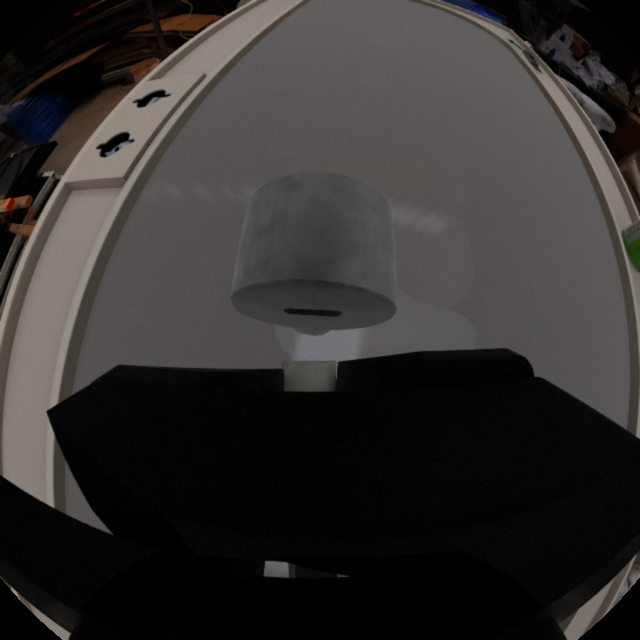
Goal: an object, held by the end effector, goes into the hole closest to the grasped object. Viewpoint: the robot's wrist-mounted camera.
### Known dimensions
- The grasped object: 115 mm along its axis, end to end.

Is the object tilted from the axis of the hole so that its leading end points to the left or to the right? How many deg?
Left, 4 deg
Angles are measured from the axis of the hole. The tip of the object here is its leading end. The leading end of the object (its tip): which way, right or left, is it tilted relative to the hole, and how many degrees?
Left, 4°
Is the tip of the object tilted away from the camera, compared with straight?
Yes
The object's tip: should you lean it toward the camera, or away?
toward
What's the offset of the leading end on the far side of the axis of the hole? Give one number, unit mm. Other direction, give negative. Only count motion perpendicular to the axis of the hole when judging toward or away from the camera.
0.5
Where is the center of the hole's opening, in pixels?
(313, 312)
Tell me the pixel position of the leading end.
(309, 360)
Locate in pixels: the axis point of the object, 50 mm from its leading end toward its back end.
(310, 484)
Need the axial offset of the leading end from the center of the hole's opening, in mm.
20.4 mm
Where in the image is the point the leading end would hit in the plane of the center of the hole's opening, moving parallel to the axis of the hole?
(312, 312)
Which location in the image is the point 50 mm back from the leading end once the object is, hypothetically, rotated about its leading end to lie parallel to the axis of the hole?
(302, 478)
